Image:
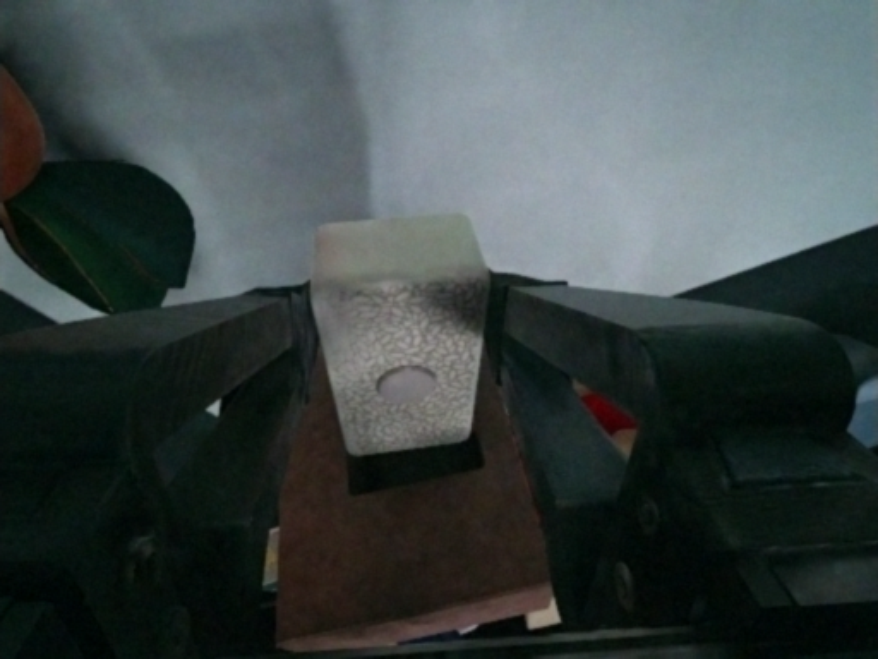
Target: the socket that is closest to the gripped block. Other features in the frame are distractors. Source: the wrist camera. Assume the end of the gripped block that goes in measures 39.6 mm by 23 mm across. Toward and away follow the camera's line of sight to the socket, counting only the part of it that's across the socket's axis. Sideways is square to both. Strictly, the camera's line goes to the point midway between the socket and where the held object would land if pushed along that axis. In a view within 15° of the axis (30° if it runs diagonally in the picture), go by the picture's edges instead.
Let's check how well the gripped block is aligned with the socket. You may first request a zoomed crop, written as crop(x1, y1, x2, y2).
crop(200, 150, 650, 600)
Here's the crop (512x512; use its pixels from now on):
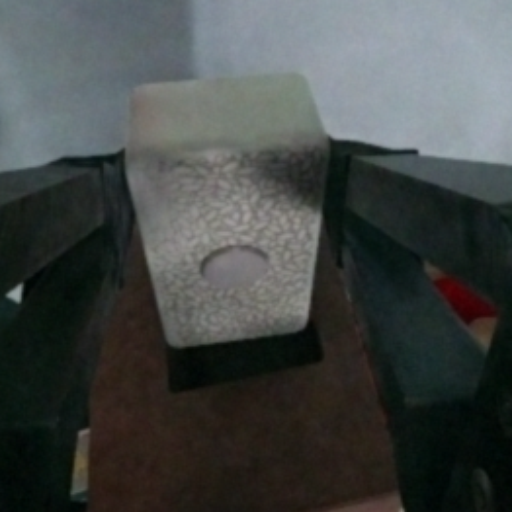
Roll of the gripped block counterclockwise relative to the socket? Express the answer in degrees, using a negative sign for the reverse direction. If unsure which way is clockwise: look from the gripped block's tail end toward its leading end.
-1.4
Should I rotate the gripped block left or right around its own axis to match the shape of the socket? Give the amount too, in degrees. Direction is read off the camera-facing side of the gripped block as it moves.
1.4 degrees right
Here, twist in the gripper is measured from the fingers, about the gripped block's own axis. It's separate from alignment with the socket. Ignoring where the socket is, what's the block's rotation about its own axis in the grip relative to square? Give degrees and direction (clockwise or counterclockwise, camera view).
5.0° counterclockwise
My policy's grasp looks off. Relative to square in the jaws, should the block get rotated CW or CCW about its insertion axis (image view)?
CW
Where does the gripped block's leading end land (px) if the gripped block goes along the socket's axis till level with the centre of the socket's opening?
[237, 314]
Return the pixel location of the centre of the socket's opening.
[240, 331]
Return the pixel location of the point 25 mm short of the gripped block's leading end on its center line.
[229, 255]
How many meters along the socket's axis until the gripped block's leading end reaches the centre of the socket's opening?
0.006 m
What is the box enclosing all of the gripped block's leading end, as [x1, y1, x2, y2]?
[169, 267, 303, 350]
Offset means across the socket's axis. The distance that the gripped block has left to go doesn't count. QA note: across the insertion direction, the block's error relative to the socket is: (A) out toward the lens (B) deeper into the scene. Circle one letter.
B
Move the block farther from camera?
No
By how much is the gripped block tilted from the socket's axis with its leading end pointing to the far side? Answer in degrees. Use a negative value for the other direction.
-1.9
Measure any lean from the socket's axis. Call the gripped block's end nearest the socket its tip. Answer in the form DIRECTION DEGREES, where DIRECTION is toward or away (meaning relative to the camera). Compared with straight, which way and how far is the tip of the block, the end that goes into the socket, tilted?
toward 1.9
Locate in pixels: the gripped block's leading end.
[234, 306]
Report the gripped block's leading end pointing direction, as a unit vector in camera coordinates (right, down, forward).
[0.00, 0.67, 0.74]
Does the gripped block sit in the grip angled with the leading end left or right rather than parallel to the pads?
right
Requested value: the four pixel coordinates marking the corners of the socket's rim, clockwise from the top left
[163, 306], [304, 275], [325, 360], [169, 394]
